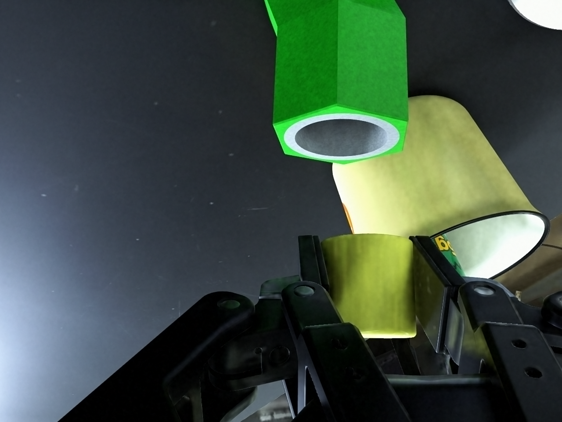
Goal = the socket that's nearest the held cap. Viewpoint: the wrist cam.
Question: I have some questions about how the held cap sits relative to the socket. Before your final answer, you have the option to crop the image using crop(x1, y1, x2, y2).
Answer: crop(160, 120, 460, 420)
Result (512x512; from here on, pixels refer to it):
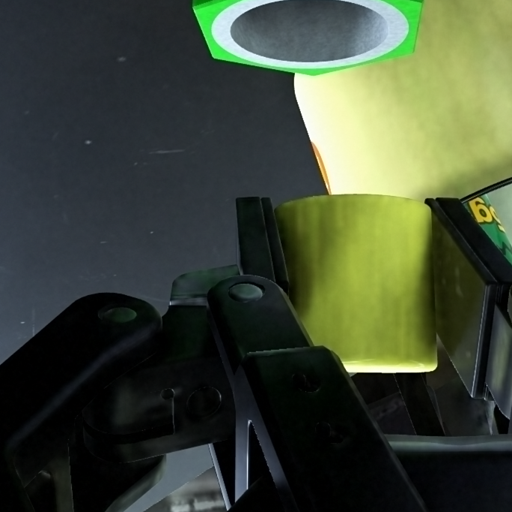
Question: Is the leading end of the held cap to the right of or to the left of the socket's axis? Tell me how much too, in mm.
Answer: right, 8 mm
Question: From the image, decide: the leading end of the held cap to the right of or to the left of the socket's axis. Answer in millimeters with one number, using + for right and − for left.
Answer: 8
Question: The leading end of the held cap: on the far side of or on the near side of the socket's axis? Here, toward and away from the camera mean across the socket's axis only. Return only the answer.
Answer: far side
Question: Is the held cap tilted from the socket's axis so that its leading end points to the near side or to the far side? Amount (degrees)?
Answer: far side, 0.6°
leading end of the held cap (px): (351, 211)
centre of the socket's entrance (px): (308, 33)
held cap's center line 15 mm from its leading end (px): (352, 289)
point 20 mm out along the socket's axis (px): (307, 129)
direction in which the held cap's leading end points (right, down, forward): [0.03, -0.96, 0.28]
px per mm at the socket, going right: 5.1
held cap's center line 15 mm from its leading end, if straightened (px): (351, 289)
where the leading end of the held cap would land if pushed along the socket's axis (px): (350, 47)
